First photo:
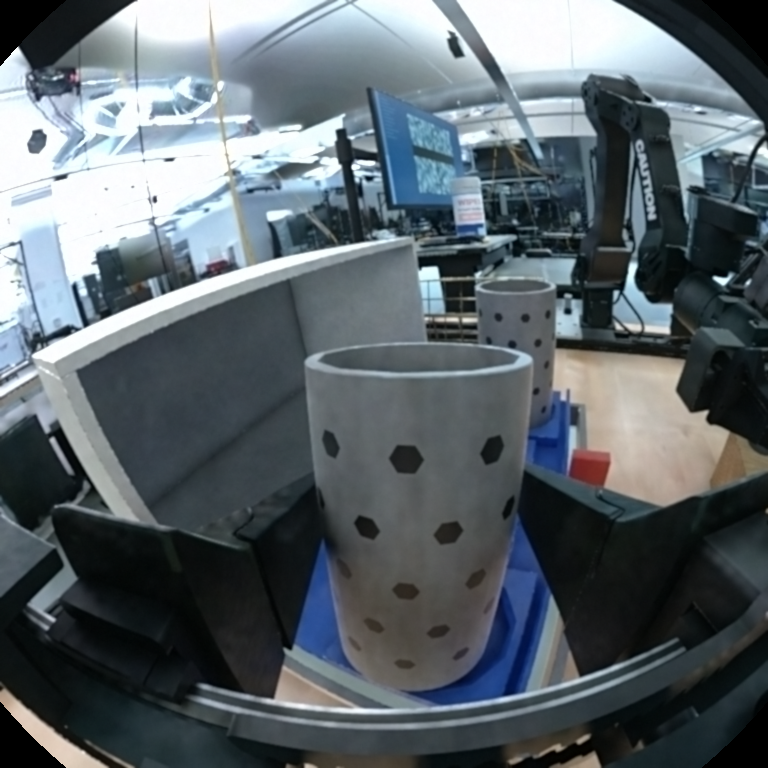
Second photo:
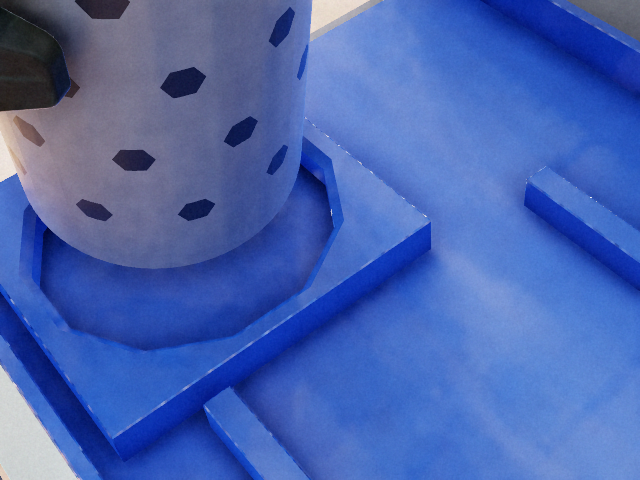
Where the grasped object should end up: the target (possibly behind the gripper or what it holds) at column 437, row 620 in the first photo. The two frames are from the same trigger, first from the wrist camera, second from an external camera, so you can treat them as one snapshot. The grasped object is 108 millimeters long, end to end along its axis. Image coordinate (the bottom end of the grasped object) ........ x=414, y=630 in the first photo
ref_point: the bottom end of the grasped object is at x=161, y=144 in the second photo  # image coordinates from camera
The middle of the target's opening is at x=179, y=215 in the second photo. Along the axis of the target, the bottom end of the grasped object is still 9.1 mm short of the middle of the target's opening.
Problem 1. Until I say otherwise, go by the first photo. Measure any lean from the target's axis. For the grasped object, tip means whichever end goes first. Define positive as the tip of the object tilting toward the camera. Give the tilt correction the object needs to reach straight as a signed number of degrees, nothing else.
-13
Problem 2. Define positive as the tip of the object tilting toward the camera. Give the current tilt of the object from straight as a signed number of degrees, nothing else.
13
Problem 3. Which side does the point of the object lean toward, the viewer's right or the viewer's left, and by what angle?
The viewer's left, 8°
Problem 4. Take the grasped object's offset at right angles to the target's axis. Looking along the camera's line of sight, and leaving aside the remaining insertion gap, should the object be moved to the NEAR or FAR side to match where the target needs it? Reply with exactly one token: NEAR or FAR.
FAR
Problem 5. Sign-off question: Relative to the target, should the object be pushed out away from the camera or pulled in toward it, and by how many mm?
Out away from the camera, 7.1 mm
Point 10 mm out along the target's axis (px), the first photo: x=436, y=611
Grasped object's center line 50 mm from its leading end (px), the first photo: x=417, y=539
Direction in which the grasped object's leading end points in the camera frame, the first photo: [0.03, 0.98, 0.22]
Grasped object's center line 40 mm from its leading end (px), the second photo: x=141, y=12
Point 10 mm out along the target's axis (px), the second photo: x=169, y=181
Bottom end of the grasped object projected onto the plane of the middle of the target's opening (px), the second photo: x=170, y=174
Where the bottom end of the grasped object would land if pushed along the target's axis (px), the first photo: x=416, y=638
